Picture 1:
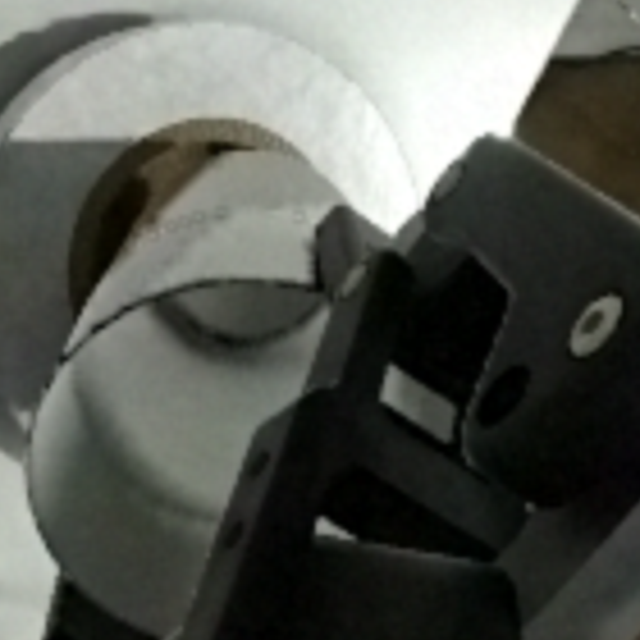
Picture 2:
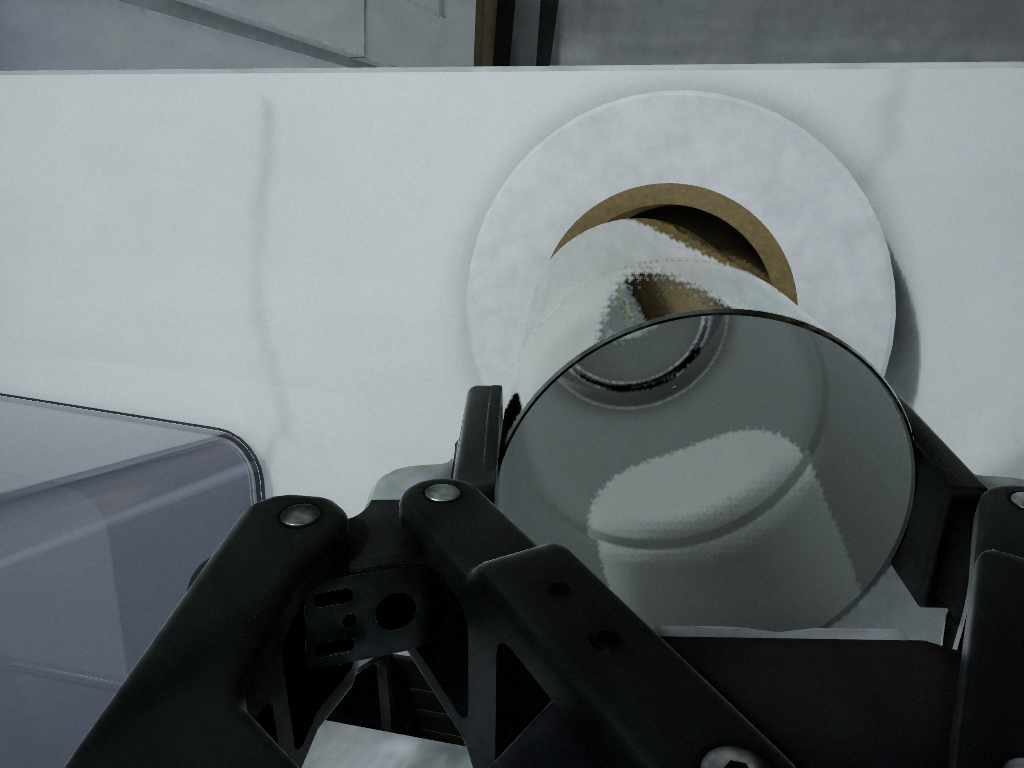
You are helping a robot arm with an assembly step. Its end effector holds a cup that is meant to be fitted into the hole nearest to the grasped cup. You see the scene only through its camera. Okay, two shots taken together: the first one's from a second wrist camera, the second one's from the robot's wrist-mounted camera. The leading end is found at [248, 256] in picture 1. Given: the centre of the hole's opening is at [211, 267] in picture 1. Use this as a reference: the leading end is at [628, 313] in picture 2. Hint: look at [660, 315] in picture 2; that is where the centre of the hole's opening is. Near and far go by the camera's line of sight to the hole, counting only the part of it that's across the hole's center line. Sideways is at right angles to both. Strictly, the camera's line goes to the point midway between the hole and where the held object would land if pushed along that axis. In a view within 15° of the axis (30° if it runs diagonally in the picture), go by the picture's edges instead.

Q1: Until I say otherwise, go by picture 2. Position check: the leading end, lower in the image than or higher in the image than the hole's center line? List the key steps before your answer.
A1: Leading end at [628, 313], hole at [660, 315]
Gap along the axis ≈ 12.7 mm
Pushed straight in, it lands at [639, 308]
Its miss has a component of 5.5 px up in the image
Scale that way ≈ 3.58 px/mm
Offset = 5.5 / 3.58 = 1.5 mm
So: Higher
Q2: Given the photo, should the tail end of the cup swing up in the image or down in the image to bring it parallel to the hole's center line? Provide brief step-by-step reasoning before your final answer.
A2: Leading end at [628, 313]
50 mm back along its center line: [656, 387]
If it were straight, that would be at [569, 337]
The difference has a component of 47.3 px down in the image
At about 4.63 px/mm, that's 47.3 / 4.63 = 10.2 mm
Its tail end leans asin(10.2 / 50) = 12° that way, so its leading end points up in the image
So: Up
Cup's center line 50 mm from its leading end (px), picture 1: [250, 352]
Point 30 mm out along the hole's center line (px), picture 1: [259, 289]
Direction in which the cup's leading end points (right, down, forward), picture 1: [-0.03, -0.26, 0.96]
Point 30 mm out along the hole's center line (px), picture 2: [634, 328]
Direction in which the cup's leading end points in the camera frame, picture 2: [0.00, -0.39, 0.92]
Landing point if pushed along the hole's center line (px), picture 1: [228, 248]
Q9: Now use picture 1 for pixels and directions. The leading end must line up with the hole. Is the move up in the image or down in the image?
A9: Down
